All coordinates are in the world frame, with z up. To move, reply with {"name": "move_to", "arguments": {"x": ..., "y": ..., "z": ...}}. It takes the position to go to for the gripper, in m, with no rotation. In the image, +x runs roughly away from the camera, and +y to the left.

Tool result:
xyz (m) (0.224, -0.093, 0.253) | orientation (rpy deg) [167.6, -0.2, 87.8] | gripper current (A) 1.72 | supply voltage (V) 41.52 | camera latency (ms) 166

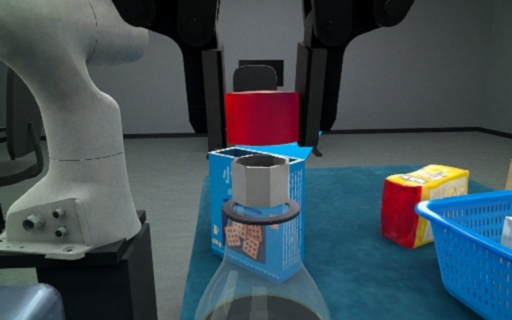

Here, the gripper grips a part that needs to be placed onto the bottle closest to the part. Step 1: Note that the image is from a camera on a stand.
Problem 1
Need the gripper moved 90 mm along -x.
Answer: {"name": "move_to", "arguments": {"x": 0.134, "y": -0.093, "z": 0.253}}

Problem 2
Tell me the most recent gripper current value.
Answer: 1.72 A
